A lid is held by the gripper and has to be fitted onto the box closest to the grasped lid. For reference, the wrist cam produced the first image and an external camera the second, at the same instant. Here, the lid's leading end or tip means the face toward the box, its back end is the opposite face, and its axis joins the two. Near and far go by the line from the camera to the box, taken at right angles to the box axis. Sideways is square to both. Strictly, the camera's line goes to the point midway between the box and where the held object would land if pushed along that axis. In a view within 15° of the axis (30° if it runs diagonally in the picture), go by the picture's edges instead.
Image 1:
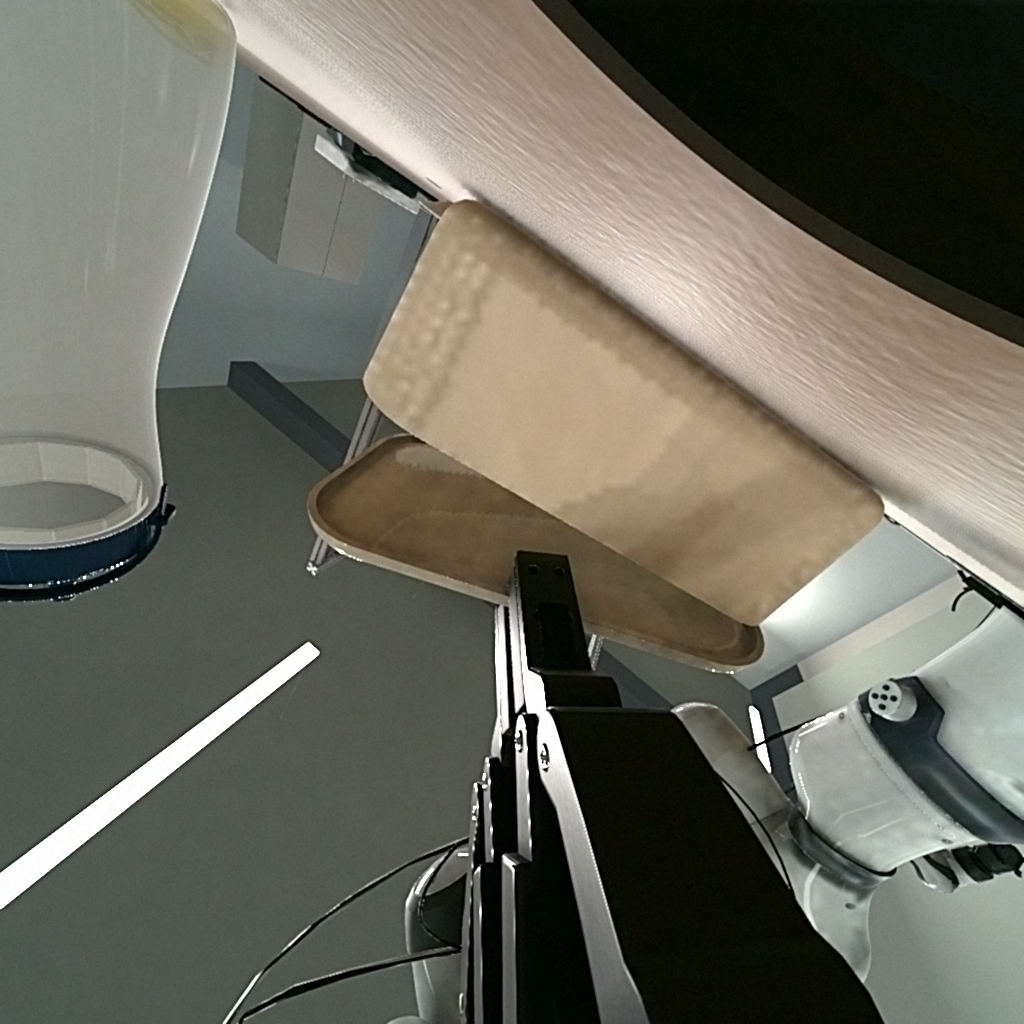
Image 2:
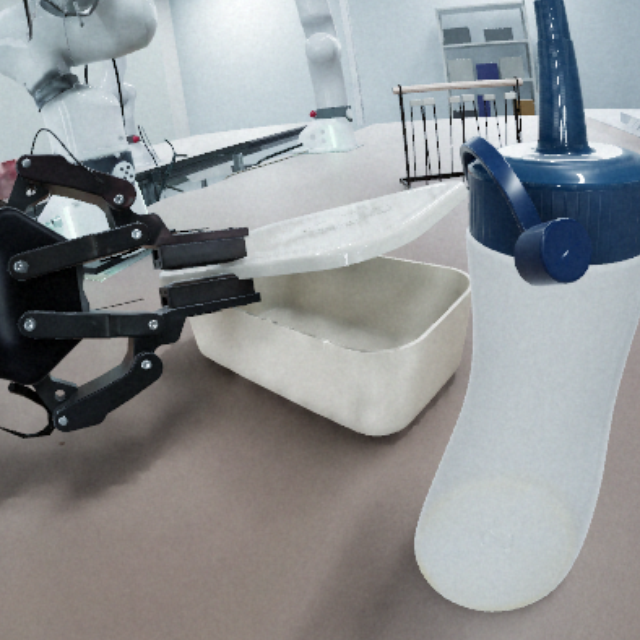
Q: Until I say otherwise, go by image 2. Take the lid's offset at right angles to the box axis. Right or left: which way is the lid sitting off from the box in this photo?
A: left

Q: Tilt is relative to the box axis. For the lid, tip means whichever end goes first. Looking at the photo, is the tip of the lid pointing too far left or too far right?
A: It's pointing too far right.

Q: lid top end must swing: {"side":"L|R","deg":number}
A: {"side":"R","deg":12}

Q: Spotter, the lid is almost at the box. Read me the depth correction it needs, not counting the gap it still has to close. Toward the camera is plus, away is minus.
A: -7.8 mm

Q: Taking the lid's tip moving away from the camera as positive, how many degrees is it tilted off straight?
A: -8°

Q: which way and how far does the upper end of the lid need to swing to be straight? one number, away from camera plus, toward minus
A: -8°

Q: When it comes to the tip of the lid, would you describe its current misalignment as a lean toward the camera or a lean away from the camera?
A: Toward
